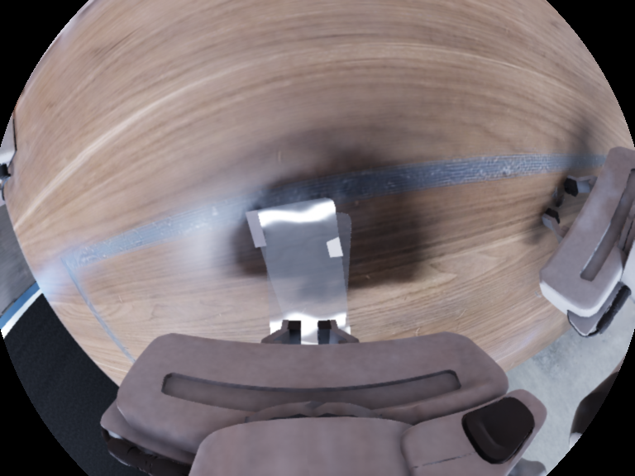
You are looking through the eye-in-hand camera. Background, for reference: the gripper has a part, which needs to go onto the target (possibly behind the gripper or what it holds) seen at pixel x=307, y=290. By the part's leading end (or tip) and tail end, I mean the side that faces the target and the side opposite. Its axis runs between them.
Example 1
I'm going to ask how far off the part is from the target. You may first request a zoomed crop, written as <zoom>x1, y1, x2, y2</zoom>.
<zoom>190, 130, 480, 420</zoom>
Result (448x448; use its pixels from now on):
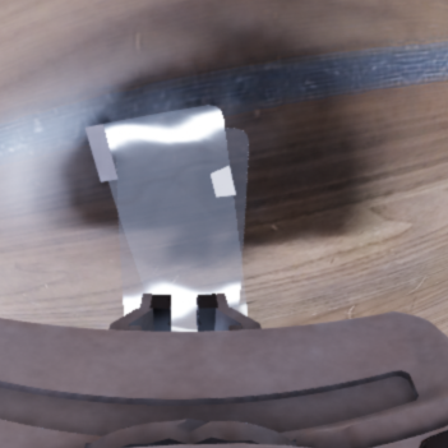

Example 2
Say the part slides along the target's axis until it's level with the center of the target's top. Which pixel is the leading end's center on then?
(181,253)

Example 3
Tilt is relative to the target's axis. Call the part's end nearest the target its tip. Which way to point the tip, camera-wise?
Toward the camera.

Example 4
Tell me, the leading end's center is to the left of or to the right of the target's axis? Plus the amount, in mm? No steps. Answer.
Left, 0.2 mm

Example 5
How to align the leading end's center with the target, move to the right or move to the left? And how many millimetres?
Right, 0.2 mm

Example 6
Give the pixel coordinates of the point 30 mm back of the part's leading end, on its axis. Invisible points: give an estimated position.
(181,313)

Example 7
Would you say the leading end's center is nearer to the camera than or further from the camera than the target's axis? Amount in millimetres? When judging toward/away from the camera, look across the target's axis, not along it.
Further, 3.6 mm

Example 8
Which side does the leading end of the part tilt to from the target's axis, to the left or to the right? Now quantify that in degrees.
0 degrees

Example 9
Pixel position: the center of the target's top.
(181,247)

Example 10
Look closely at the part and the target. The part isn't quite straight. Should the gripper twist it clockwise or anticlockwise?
anticlockwise

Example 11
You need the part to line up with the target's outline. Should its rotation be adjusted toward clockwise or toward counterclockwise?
It should be adjusted toward counterclockwise.

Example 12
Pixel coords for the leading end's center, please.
(181,280)

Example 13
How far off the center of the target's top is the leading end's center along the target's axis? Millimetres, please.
22.2 mm
